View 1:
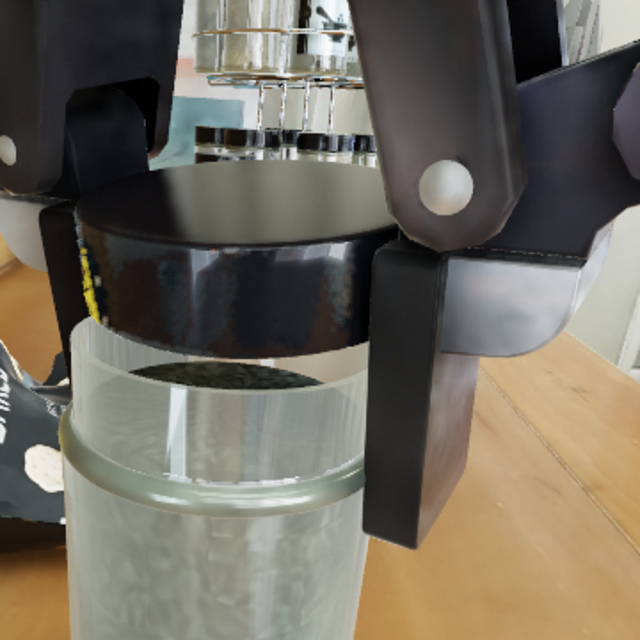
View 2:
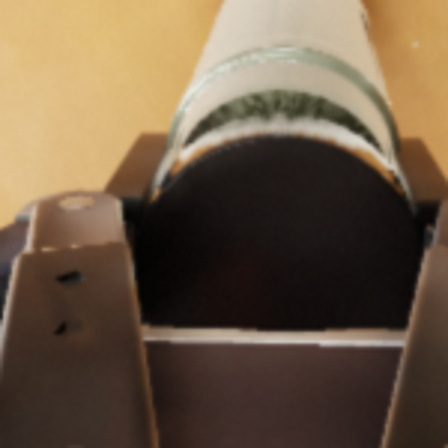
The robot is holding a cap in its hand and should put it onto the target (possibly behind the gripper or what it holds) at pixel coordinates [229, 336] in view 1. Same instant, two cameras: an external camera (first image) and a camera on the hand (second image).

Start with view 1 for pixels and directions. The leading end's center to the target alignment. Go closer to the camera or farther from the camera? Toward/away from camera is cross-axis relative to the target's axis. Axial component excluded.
closer
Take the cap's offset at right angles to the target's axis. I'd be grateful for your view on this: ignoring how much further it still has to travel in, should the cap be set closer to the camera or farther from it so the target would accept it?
closer
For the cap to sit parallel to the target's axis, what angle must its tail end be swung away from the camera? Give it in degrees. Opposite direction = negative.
7
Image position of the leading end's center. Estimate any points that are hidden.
(255, 287)
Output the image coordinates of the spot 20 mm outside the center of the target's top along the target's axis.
(238, 173)
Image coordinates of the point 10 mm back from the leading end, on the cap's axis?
(254, 211)
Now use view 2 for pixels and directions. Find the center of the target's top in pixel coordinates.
(281, 191)
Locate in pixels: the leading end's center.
(281, 240)
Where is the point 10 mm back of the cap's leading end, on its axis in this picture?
(279, 268)
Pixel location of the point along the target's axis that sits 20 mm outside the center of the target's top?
(276, 261)
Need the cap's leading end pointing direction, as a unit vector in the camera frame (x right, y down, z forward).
[0.00, -0.23, 0.97]
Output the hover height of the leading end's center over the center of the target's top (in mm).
5.4 mm
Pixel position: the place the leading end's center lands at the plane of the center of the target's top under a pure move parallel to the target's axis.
(282, 222)
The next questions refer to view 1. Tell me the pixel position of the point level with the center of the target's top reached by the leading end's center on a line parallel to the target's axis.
(252, 326)
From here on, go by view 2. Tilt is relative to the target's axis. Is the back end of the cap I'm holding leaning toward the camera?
Yes.
